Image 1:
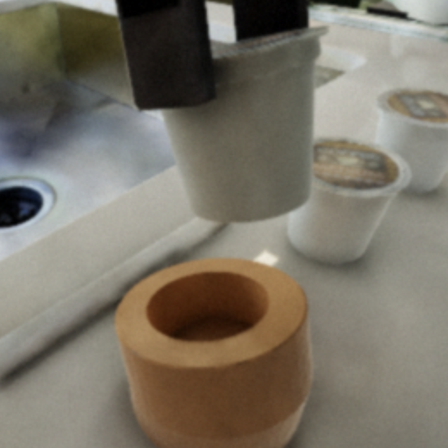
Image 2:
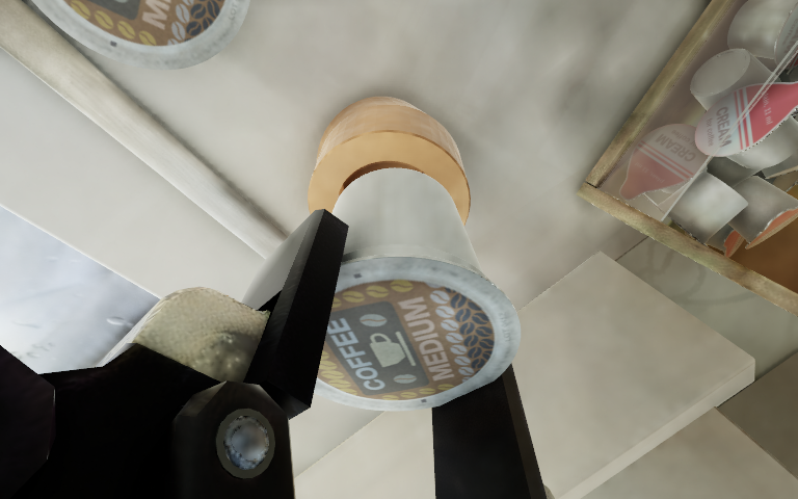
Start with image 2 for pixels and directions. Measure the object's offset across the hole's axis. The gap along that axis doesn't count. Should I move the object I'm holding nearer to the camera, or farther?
I should move it farther.
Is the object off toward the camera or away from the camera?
toward the camera
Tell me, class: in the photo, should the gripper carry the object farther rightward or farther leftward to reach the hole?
It should carry it farther leftward.
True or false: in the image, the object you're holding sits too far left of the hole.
False
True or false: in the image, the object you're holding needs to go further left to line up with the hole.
True
